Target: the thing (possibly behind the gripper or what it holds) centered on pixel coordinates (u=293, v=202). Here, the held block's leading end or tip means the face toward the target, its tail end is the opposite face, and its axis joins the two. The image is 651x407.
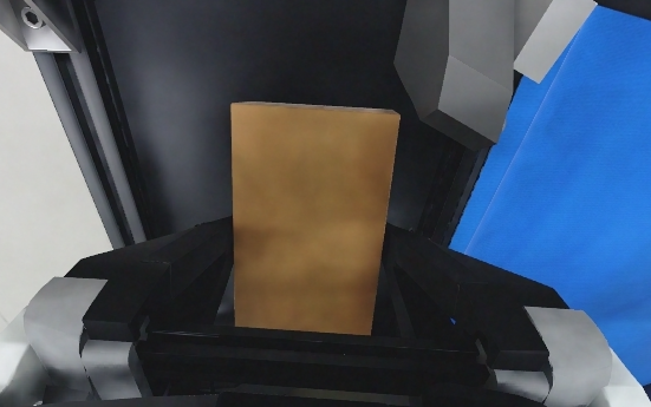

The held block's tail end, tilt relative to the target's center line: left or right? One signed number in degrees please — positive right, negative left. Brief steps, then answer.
Leading end at (313, 219)
20 mm back along its center line: (313, 233)
If it were straight, that would be at (318, 247)
The difference has a component of 3.3 px left
At about 2.28 px/mm, that's 3.3 / 2.28 = 1.4 mm
Its tail end leans asin(1.4 / 20) = 4° that way, so its leading end points right
Answer: -4
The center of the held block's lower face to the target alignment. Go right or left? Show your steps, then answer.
Leading end at (313, 219), target at (293, 202)
Gap along the axis ≈ 34.0 mm
Pushed straight on, it lands at (306, 181)
Its miss has a component of 15.9 px right
Scale that way ≈ 1.76 px/mm
Offset = 15.9 / 1.76 = 9.0 mm
Answer: Left
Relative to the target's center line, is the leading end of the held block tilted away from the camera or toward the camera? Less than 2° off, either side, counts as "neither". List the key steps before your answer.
If it were straight, the held block would be seen about 40° from end-on
It's seen about 18° from end-on
Its tail end leans 40 - 18 = 22° toward the camera, so its leading end points away from the camera
Answer: Away
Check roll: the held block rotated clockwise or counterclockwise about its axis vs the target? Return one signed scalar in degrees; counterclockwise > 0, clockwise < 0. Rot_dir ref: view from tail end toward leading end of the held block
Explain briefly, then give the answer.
Across its leading end, its midline runs from (250, 215) to (377, 223)
Matched to the target, that would run from (250, 216) to (377, 222)
So it's rolled about 1° clockwise
Answer: -1
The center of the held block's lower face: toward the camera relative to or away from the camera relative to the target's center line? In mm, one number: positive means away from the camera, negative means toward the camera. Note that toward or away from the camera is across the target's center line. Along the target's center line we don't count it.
-13.2
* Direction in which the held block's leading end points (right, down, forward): [0.05, -0.35, 0.94]
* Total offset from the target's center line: 16.0 mm
